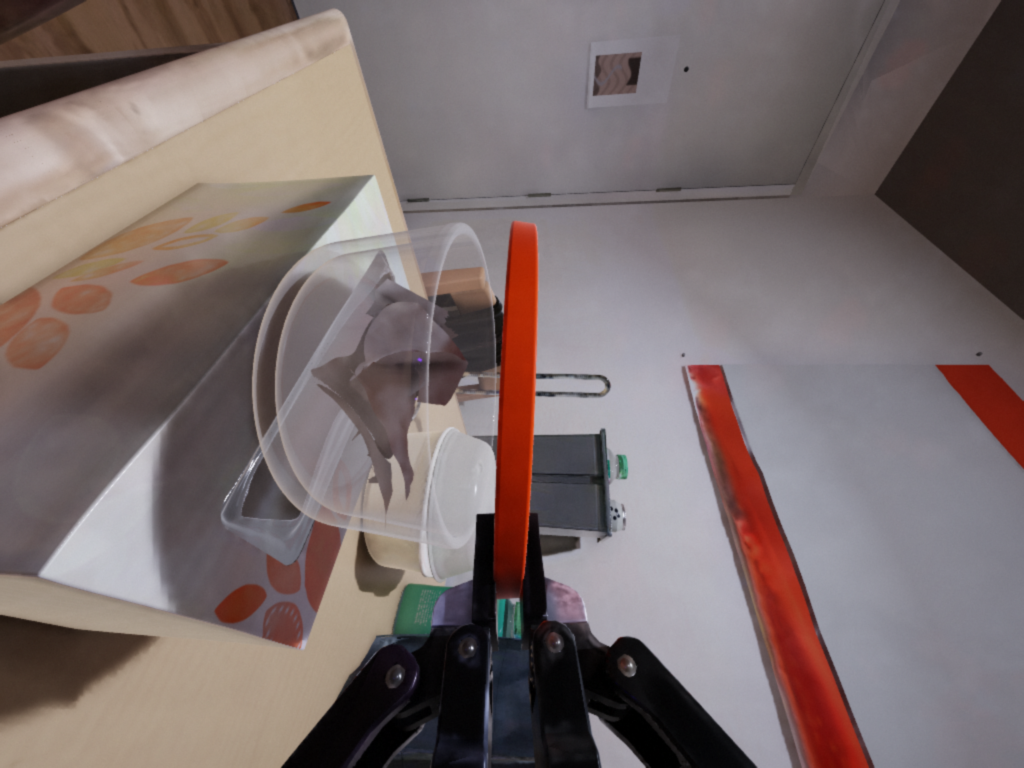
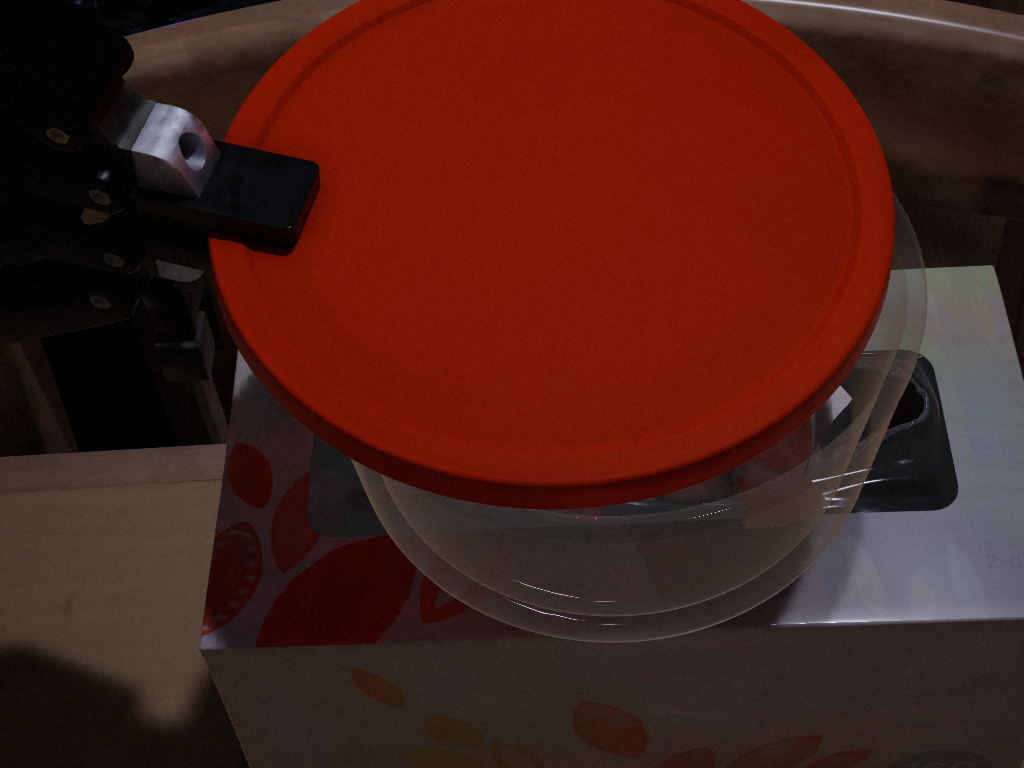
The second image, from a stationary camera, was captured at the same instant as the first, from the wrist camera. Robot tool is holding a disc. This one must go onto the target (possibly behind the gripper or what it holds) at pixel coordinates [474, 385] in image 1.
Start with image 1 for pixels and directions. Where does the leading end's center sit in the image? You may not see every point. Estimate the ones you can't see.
(505,404)
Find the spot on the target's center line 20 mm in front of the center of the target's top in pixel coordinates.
(514,386)
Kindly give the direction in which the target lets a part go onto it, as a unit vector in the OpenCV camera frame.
[-0.99, -0.02, 0.10]
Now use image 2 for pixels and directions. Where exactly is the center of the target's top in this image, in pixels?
(608,268)
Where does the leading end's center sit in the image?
(549,214)
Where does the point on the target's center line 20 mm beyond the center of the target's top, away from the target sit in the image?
(608,210)
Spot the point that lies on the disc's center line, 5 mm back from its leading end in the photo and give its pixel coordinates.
(549,200)
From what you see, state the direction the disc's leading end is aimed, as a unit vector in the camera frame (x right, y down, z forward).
[0.01, 0.55, 0.83]
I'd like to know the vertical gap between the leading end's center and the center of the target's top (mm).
16.9 mm
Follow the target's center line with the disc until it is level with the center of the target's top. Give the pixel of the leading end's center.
(552,263)
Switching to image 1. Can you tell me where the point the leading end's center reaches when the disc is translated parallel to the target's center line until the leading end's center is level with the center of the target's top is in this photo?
(470,403)
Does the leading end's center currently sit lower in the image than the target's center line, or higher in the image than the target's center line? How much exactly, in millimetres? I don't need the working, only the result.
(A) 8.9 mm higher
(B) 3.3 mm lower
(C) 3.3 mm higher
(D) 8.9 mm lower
D
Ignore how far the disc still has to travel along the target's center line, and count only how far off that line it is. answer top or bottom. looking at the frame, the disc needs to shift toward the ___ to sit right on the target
top
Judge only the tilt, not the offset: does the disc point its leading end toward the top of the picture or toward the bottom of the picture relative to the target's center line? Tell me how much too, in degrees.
up, 1 degree
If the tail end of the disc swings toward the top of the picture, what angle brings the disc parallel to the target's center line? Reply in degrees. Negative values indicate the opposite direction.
+1
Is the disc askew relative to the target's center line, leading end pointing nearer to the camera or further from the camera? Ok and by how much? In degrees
nearer, 5 degrees
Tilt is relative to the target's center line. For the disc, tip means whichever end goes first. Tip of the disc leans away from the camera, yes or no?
No
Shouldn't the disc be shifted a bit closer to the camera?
No
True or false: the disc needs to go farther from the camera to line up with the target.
True
